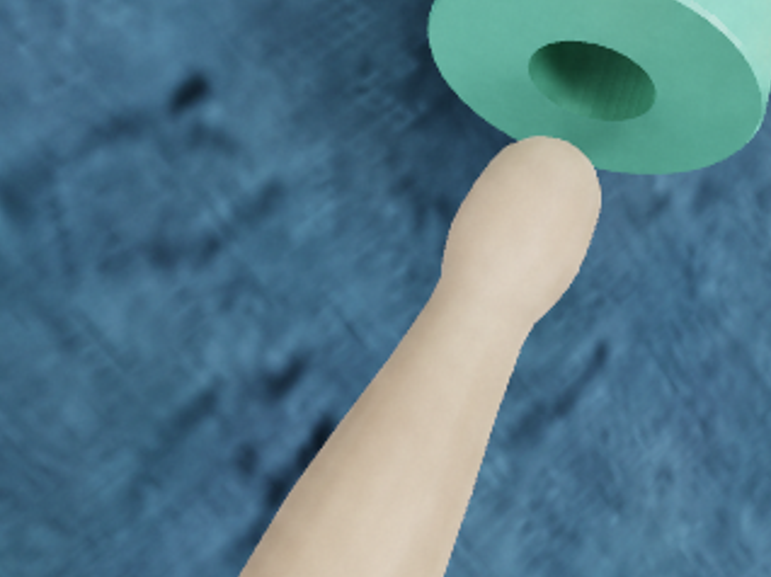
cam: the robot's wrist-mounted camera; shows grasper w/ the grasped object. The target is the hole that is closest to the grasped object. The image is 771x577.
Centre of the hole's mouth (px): [591, 82]
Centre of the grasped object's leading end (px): [563, 153]
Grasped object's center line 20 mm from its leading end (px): [484, 306]
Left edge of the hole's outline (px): [528, 62]
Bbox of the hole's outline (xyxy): [528, 41, 655, 120]

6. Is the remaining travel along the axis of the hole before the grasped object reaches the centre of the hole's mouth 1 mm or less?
No
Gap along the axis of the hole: 8.5 mm
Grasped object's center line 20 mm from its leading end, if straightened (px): [507, 327]
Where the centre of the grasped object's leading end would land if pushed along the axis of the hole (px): [583, 88]

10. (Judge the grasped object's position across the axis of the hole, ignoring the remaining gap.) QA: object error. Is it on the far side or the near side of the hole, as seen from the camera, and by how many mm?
Far side, 1.6 mm

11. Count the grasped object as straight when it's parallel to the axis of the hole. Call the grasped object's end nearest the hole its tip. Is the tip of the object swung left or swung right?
It's swung right.

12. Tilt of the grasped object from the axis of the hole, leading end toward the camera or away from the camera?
Away

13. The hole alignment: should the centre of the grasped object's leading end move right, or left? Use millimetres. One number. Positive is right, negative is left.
0.6
